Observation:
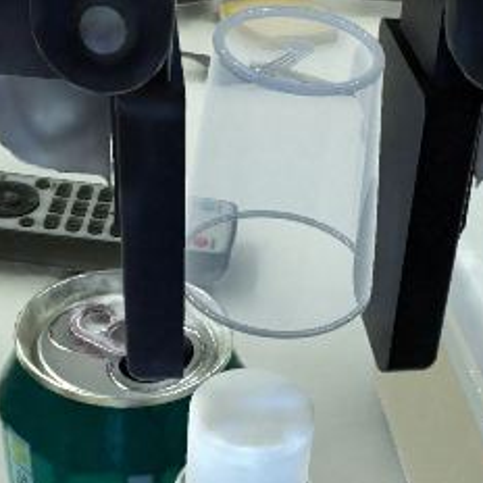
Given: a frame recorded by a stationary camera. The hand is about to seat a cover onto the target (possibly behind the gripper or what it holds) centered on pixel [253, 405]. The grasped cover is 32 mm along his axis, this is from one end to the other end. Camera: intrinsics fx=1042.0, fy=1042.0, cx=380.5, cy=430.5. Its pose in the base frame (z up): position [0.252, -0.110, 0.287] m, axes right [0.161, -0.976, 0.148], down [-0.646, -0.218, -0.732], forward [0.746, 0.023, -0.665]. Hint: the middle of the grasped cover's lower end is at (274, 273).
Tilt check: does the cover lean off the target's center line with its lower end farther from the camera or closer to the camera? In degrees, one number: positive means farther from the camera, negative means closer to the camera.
4.0

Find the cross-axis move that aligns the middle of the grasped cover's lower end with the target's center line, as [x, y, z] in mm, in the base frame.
[-3.5, 0.6, 0.0]

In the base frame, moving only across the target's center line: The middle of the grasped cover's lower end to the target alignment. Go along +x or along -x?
-x

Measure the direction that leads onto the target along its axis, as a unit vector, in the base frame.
[0.00, 0.00, -1.00]

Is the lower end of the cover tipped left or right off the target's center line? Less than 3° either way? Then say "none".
none

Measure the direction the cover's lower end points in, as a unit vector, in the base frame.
[0.07, 0.03, -1.00]

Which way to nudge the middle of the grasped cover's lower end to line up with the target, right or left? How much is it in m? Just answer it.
0.0012 m left

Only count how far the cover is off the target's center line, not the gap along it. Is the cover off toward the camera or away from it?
away

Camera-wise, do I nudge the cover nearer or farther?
nearer
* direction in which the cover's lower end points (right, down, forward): [-0.16, 0.68, 0.71]
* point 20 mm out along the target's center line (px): (263, 288)
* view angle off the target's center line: 48.7°
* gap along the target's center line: 0.0201 m
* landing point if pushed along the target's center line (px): (263, 391)
